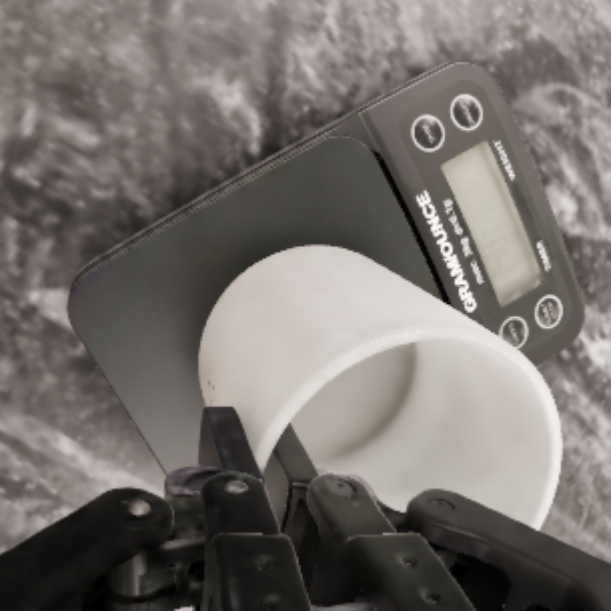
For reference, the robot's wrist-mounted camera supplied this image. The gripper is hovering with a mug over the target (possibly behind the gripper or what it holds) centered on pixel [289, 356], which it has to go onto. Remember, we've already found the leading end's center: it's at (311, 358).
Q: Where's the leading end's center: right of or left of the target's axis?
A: right
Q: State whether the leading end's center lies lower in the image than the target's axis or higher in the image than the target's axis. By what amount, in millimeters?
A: 4.5 mm higher
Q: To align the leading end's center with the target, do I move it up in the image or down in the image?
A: down
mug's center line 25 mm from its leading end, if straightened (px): (328, 380)
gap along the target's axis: 17.9 mm
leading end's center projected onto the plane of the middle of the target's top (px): (300, 345)
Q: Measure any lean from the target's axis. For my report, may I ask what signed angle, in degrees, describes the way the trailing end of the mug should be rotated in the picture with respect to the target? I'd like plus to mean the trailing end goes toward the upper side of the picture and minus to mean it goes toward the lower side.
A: +3°
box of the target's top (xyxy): [49, 118, 489, 561]
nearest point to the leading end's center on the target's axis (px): (299, 370)
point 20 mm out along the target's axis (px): (300, 372)
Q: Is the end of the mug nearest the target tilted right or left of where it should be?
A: left
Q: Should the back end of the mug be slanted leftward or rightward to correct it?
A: It should be slanted leftward.
